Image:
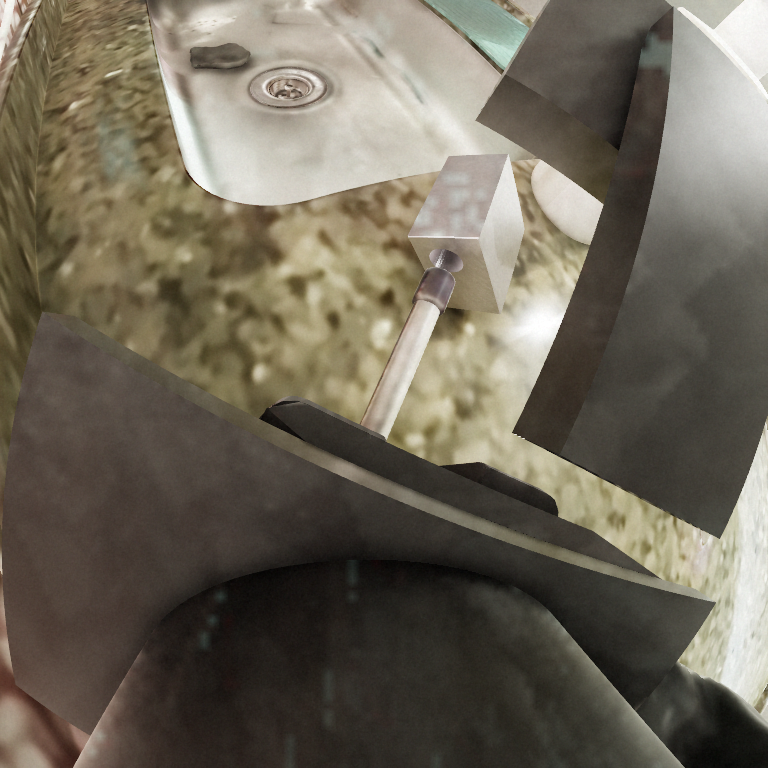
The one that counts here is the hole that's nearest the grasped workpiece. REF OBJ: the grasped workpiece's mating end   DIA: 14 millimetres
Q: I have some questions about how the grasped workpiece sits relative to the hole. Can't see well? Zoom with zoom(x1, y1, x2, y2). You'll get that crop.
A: zoom(340, 200, 540, 400)
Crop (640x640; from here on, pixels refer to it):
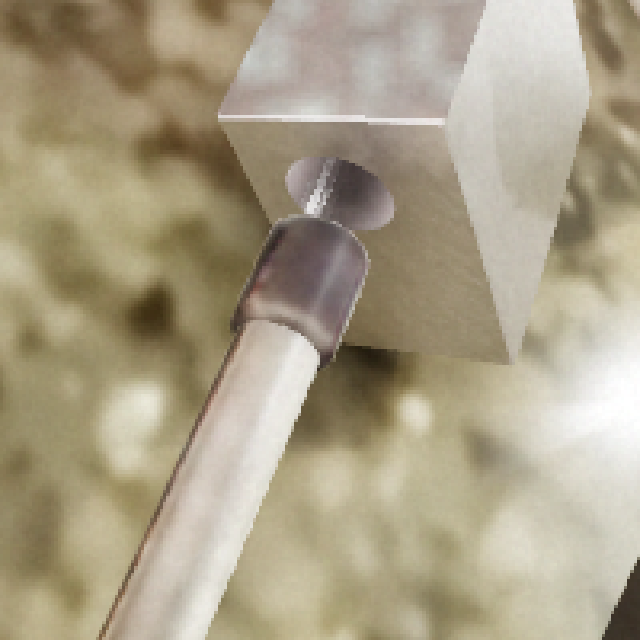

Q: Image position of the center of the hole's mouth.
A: (339, 194)

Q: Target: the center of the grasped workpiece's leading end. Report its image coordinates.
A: (321, 245)

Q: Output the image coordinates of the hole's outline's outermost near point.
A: (352, 162)

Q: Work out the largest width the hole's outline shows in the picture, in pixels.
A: 113

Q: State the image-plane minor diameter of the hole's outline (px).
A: 66

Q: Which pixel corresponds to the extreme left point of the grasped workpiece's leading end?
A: (271, 225)

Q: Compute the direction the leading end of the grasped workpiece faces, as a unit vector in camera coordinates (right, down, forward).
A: [0.38, -0.87, 0.30]

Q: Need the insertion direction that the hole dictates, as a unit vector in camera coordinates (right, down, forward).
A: [0.38, -0.88, 0.28]

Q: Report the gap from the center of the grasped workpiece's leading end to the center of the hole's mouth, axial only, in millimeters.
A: 5.9

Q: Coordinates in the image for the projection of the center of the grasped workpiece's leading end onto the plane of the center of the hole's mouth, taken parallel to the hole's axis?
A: (334, 212)

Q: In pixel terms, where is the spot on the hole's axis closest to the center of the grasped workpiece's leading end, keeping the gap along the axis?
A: (326, 228)

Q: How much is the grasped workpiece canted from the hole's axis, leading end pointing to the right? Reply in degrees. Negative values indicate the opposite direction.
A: 1

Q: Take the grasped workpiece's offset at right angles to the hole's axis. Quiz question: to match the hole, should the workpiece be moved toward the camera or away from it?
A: Toward it

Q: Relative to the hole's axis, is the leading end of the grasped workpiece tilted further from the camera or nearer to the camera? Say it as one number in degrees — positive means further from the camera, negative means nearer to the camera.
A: 2

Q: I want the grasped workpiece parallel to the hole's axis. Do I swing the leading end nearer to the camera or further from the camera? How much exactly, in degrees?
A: 2 deg nearer

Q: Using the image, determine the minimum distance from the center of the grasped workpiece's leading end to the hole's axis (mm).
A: 4.2
